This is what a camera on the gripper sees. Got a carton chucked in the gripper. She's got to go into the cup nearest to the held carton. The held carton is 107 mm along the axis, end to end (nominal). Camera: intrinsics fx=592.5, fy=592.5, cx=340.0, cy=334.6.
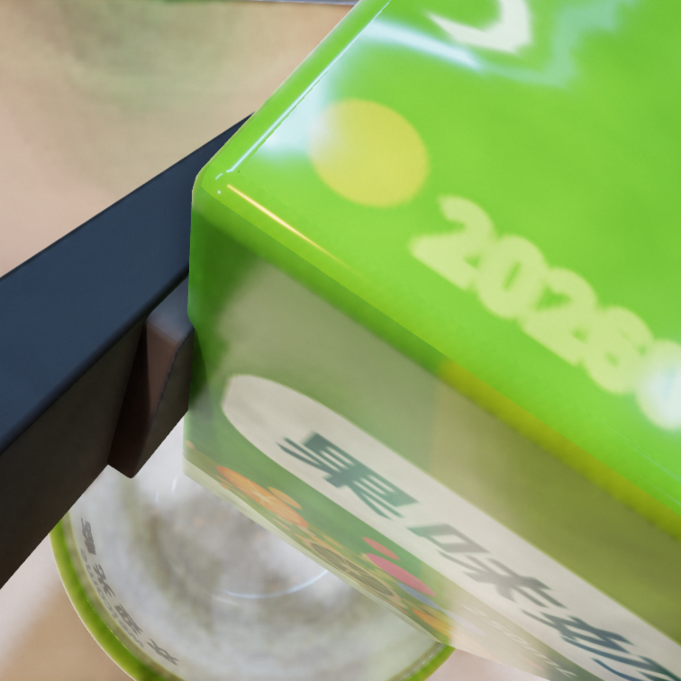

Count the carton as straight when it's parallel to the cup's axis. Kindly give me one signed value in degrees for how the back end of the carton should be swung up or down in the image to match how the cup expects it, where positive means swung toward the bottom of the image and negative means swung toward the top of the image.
-8°
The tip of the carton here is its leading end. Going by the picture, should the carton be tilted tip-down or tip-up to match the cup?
tip-down
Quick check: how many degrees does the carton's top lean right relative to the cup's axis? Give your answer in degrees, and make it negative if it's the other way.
-1
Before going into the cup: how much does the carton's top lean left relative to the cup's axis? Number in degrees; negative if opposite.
+1
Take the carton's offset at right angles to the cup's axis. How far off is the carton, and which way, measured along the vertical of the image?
6.0 mm toward the bottom
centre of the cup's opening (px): (300,453)
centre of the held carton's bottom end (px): (355,472)
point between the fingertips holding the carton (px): (525,356)
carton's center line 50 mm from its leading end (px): (447,431)
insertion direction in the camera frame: [-0.26, 0.46, 0.85]
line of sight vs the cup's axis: 20°
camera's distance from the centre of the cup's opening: 14.4 cm
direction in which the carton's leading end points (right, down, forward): [-0.25, 0.33, 0.91]
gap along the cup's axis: 8.7 mm
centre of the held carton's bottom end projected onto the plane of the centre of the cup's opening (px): (345,481)
